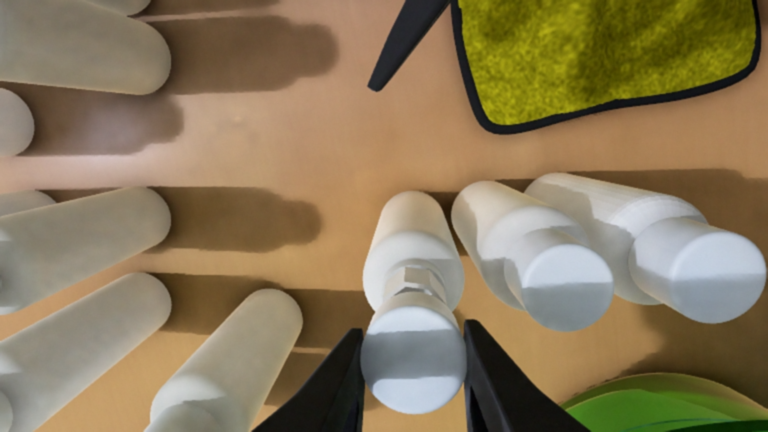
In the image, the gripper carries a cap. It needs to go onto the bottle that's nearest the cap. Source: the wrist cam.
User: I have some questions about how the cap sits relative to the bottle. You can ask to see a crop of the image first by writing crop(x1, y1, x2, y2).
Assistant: crop(290, 222, 500, 432)
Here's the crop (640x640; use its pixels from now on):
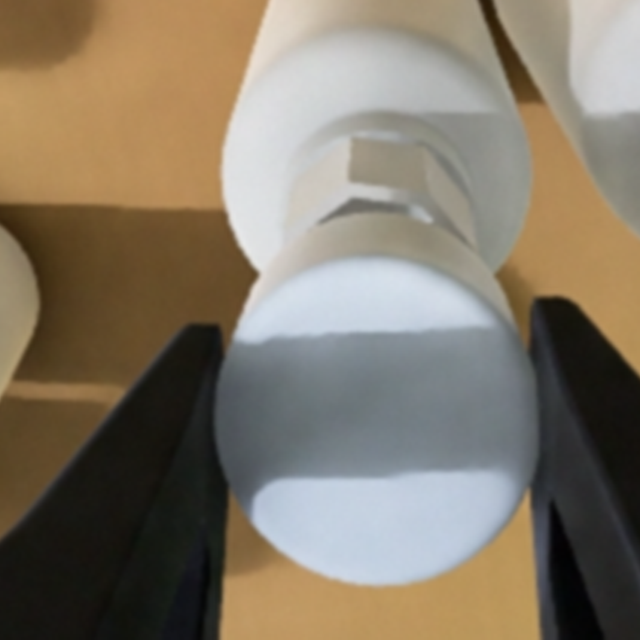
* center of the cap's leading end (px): (377, 351)

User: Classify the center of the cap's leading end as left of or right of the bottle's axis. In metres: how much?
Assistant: 0.000 m

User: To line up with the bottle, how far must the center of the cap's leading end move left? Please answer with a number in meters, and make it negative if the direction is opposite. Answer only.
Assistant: 0.000
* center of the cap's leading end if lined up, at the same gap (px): (378, 319)
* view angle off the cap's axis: 13 degrees
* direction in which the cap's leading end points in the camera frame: [0.07, 0.03, 1.00]
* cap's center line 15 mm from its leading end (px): (377, 395)
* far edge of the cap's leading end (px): (379, 492)

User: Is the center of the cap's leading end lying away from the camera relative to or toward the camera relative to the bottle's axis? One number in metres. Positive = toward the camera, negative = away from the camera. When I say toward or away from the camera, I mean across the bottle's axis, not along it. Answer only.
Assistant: -0.003

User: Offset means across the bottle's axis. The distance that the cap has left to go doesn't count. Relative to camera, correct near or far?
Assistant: Near
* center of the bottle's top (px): (377, 280)

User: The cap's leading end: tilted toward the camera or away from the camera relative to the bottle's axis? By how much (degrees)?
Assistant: 13 degrees away

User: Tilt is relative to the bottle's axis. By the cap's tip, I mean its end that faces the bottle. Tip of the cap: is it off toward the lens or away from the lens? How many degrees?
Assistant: Away from the lens, 13°
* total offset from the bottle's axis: 0.003 m
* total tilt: 13 degrees
